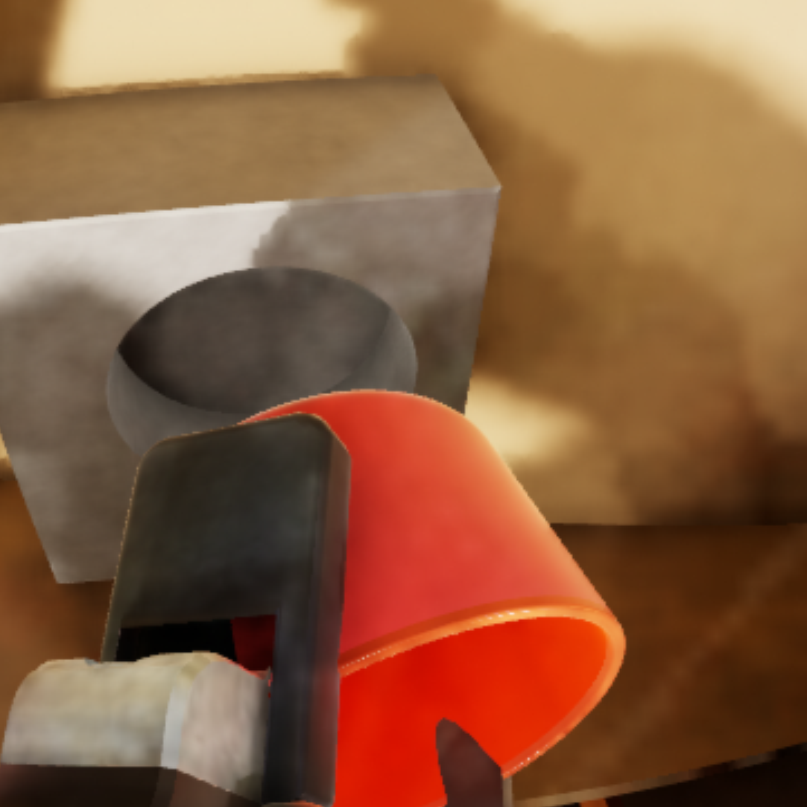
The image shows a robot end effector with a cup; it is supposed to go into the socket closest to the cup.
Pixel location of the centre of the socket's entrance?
[263, 392]
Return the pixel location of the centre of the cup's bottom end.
[309, 521]
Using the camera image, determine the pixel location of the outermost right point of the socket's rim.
[417, 365]
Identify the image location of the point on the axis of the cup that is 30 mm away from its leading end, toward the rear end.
[395, 714]
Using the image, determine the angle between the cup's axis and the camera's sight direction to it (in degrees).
53.7°
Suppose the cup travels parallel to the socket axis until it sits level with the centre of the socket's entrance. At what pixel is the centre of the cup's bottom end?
[271, 318]
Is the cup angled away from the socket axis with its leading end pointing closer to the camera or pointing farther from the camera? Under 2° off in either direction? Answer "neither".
neither
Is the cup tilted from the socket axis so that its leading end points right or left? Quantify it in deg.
Left, 9.5°
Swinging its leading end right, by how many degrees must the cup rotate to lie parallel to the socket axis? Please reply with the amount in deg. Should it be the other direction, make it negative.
9.5
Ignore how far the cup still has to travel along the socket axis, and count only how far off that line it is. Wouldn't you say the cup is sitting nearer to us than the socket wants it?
Yes
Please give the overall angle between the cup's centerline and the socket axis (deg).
9.6°
